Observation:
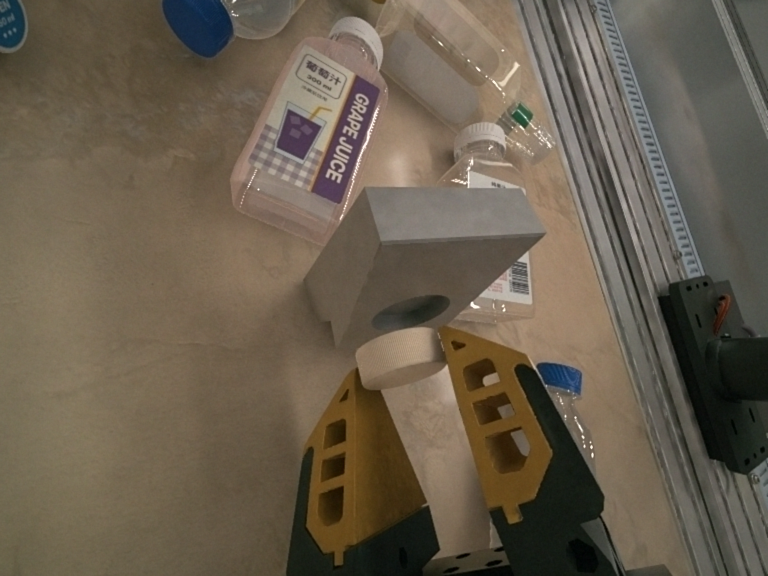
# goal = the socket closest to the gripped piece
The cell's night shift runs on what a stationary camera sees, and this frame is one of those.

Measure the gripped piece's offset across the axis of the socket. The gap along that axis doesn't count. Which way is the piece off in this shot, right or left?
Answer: It's off to the left.
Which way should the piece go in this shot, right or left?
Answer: It should go right.
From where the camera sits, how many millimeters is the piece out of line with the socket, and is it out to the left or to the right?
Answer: 10 mm, to the left
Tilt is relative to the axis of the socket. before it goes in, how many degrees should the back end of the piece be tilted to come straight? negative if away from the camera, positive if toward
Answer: -2°
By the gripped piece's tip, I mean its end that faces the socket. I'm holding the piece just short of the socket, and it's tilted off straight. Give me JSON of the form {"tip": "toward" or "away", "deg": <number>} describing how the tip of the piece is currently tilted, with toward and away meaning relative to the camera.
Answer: {"tip": "away", "deg": 2}
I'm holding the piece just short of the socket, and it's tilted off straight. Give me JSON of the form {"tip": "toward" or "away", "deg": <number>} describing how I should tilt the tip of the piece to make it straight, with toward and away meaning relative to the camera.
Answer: {"tip": "toward", "deg": 2}
